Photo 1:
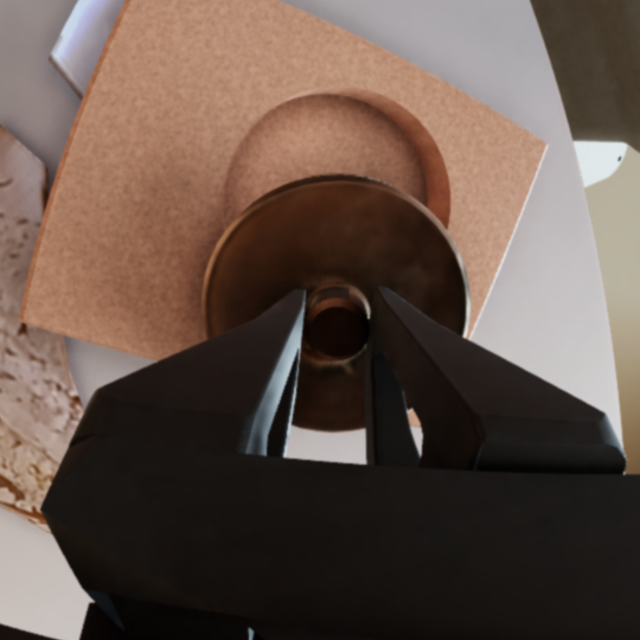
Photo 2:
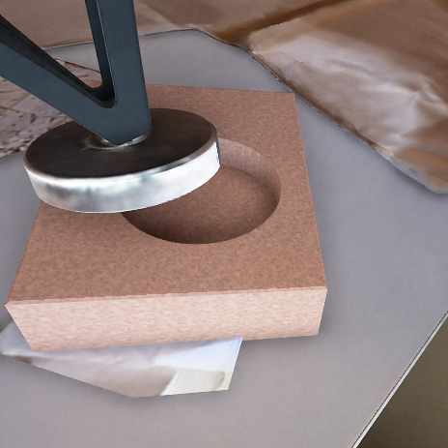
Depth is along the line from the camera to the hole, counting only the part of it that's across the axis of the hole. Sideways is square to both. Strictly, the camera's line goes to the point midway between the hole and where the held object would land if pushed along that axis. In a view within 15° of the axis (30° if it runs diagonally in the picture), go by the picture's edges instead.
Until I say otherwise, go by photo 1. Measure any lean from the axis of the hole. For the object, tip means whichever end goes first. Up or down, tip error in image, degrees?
Up 9°
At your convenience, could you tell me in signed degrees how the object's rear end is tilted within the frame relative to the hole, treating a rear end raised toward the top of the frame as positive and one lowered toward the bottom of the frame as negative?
-9°
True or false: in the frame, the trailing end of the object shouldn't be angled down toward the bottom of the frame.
True
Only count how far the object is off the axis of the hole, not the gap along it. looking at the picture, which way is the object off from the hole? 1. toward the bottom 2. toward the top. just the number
1
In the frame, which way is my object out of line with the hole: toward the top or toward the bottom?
bottom
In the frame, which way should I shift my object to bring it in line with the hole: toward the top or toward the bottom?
top
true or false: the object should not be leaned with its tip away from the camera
true
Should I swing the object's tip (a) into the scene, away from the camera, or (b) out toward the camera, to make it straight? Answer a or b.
b
